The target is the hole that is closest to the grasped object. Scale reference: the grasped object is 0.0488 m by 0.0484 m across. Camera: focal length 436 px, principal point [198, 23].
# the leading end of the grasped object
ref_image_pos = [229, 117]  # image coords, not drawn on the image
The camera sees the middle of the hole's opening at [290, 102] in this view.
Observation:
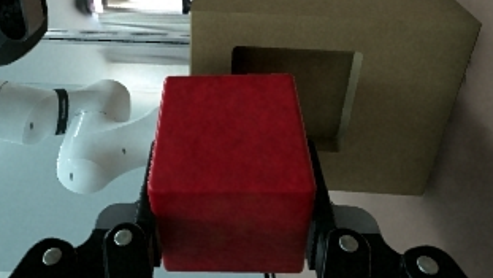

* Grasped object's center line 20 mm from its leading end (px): [230, 158]
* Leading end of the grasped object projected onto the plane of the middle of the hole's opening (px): [229, 102]
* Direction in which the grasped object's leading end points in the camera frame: [0.04, -0.58, 0.82]
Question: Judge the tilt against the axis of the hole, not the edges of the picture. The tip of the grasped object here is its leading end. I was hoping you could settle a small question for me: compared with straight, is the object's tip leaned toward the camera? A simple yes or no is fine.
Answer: Yes
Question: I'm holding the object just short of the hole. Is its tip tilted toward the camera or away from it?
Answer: Toward the camera.
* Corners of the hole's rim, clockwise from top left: [232, 45], [364, 52], [342, 152], [226, 145]
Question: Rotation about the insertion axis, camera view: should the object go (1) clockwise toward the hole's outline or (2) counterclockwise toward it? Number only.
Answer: 1
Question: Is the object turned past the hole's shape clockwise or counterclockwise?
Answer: counterclockwise
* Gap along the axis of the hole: 9.8 mm
